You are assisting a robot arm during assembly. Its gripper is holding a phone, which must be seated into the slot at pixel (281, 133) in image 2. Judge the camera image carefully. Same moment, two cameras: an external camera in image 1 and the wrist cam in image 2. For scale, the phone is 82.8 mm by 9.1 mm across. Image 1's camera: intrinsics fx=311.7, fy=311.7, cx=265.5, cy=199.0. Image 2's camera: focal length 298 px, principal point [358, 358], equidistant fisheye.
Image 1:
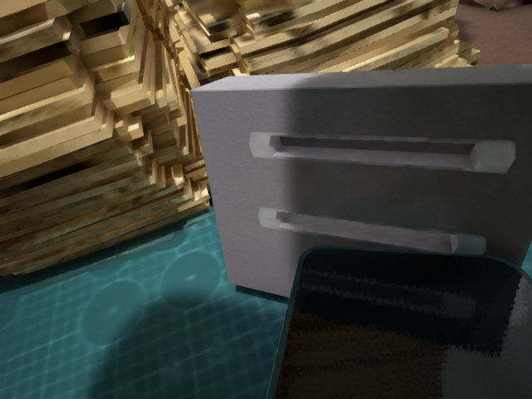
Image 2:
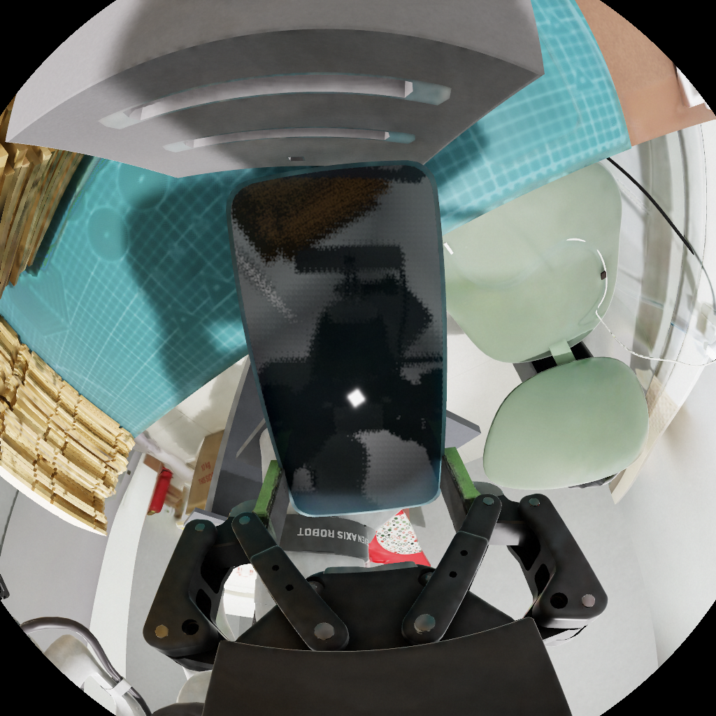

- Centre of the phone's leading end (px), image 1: [398, 257]
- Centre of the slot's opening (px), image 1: [357, 230]
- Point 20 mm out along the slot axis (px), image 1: [350, 256]
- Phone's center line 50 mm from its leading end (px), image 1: [423, 364]
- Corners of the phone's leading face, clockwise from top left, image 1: [313, 243], [497, 253], [492, 272], [314, 259]
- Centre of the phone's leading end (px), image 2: [327, 166]
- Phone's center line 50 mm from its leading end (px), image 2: [341, 291]
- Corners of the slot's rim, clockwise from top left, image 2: [180, 142], [391, 132], [387, 140], [190, 148]
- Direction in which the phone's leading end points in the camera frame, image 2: [-0.10, -0.94, -0.33]
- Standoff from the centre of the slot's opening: 14.6 mm
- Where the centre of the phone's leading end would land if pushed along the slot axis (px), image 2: [329, 132]
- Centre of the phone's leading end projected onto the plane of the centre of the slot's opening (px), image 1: [399, 236]
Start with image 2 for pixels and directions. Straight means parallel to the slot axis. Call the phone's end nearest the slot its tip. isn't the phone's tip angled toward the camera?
no
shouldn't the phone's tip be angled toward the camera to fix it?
yes
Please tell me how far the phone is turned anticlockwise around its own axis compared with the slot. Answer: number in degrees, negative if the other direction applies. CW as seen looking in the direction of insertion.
1
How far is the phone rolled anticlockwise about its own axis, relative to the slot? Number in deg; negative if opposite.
1
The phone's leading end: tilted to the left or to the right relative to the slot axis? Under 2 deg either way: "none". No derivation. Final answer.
Left
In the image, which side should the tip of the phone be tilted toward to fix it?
Right
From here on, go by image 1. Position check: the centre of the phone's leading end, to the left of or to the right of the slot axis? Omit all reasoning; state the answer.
Right
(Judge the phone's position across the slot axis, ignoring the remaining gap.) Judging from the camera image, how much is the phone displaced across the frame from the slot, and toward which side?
18.8 mm toward the right
